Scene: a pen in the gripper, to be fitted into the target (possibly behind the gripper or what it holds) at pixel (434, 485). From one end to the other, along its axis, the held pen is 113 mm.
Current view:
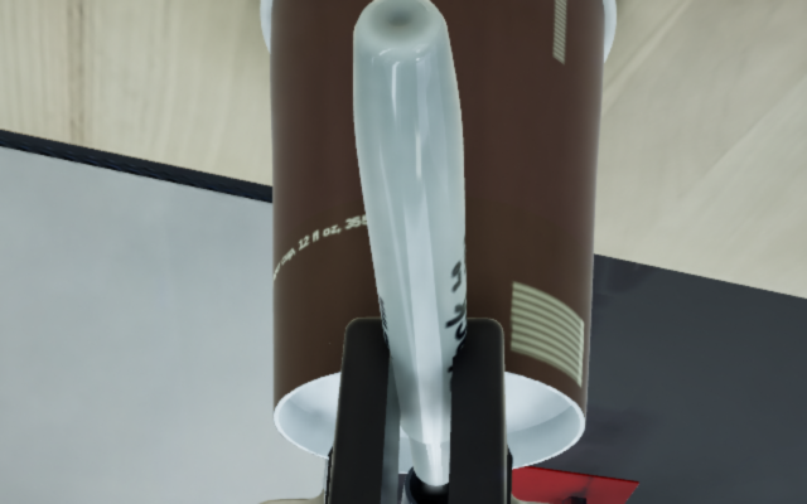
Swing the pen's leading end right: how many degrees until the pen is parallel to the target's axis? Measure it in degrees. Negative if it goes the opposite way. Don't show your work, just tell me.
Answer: -5
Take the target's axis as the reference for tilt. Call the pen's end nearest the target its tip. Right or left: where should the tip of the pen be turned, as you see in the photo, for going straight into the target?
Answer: left
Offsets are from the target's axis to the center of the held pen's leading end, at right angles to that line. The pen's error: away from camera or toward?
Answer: Toward the camera.
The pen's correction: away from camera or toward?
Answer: Away from the camera.
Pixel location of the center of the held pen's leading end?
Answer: (436, 462)
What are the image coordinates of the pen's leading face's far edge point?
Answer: (441, 440)
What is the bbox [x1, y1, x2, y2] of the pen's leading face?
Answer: [412, 439, 460, 485]
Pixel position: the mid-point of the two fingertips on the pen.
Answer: (428, 358)
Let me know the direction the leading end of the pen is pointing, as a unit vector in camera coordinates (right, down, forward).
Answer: [0.06, 0.52, 0.85]
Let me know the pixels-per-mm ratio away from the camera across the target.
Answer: 4.7
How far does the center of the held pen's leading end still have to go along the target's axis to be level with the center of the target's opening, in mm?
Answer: 19.8 mm
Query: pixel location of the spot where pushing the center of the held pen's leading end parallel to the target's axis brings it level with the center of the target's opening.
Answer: (429, 493)
